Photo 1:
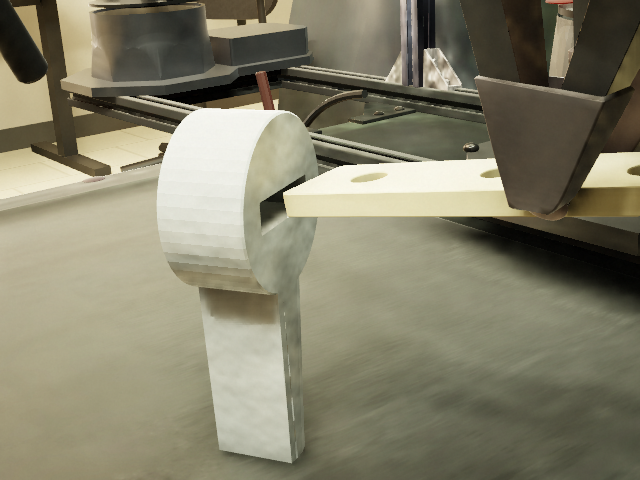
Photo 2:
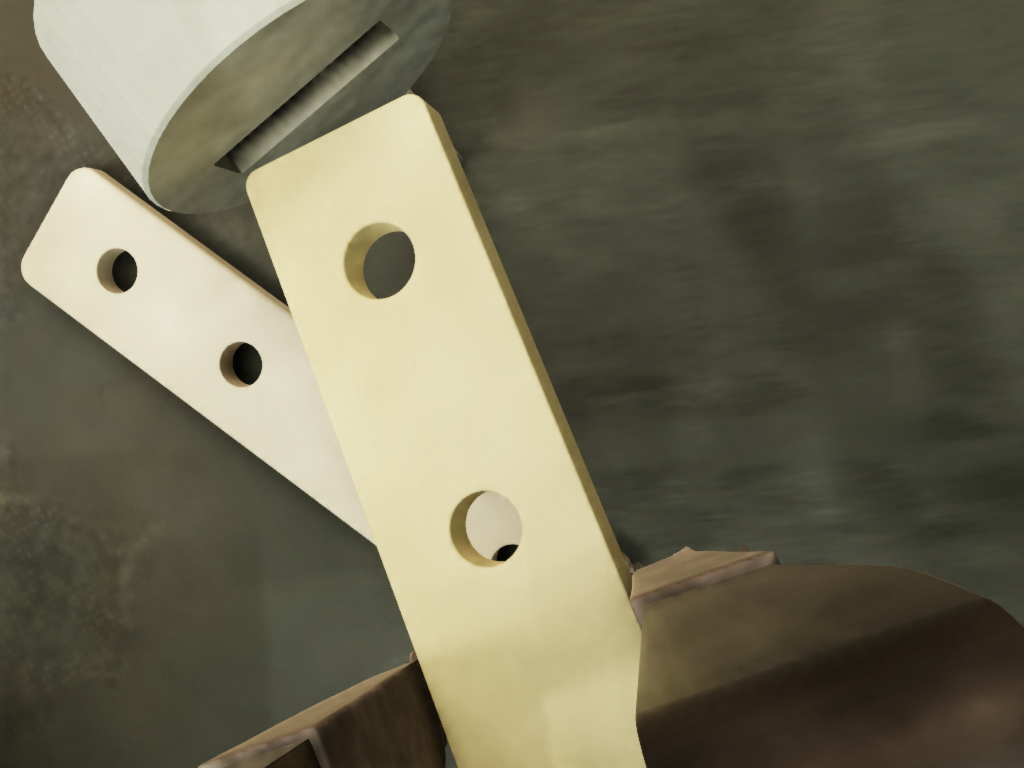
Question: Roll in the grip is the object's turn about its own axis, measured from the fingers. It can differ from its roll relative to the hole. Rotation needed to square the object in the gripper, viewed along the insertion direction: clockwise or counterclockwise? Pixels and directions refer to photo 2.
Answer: Clockwise
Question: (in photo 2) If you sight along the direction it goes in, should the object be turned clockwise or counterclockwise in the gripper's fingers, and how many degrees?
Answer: Clockwise, 3 degrees
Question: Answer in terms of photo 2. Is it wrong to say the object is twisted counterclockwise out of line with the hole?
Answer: No
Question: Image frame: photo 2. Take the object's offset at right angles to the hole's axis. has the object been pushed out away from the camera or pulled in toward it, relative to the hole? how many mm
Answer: pulled in toward the camera, 4 mm
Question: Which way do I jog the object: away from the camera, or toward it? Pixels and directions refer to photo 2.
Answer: away
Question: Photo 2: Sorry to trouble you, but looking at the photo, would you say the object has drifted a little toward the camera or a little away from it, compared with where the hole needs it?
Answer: toward
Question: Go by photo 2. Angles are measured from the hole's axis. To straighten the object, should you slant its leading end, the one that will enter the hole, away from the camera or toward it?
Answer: toward
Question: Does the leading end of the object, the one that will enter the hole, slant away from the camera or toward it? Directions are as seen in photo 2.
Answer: away
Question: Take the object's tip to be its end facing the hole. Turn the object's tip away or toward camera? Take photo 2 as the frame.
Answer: toward
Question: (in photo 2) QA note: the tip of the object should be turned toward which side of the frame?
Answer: Left
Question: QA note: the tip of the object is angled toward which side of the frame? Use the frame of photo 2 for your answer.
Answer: Right
